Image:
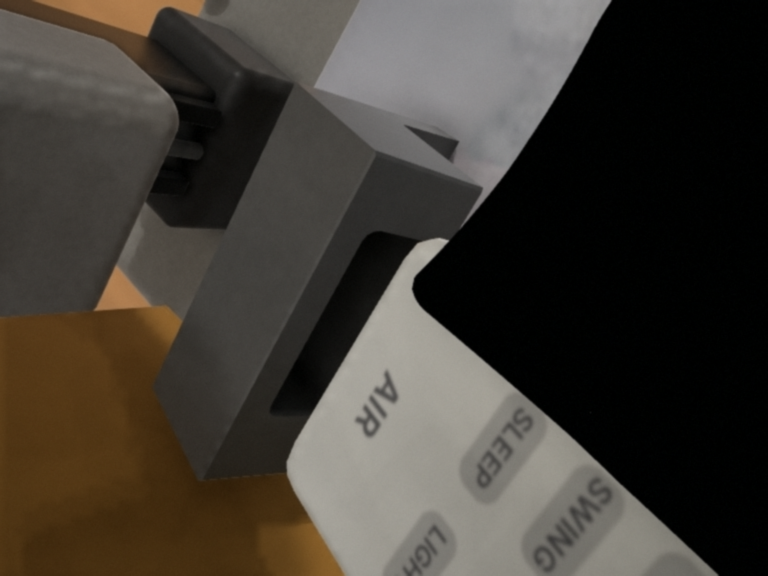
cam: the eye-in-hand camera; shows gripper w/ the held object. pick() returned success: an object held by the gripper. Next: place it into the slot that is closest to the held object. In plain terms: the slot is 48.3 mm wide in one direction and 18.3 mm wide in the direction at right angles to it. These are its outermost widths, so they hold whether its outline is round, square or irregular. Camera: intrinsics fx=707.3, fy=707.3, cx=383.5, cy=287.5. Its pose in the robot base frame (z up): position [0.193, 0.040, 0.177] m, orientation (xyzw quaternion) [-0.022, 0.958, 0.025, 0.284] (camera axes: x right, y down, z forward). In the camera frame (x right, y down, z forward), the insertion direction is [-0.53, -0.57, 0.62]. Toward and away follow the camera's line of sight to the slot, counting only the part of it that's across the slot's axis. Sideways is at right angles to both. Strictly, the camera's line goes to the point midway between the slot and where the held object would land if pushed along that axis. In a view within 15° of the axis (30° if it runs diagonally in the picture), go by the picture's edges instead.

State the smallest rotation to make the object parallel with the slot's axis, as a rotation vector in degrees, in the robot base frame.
[0, 0, 0]
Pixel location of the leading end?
(377, 356)
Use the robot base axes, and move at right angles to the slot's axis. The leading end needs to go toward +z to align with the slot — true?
no
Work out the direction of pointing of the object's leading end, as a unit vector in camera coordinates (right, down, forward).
[-0.54, -0.57, 0.62]
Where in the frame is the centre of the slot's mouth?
(347, 331)
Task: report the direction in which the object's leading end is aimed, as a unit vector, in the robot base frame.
[0.82, -0.52, -0.25]
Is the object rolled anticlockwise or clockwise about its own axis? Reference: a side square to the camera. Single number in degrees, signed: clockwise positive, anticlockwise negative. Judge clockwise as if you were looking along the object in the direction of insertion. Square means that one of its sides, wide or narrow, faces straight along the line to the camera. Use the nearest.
-30
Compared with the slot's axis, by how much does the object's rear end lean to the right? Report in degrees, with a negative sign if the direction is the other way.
0
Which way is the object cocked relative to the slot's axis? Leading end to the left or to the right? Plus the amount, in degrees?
0 degrees
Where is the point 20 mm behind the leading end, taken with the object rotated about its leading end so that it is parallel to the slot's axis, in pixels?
(453, 447)
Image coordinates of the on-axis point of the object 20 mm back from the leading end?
(453, 447)
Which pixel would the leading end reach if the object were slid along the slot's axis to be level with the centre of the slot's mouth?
(294, 255)
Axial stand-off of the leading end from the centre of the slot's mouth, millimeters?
29 mm
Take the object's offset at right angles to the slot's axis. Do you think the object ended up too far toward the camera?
Yes
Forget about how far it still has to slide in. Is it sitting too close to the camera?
Yes
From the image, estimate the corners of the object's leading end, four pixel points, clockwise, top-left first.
(411, 231), (481, 250), (350, 454), (276, 459)
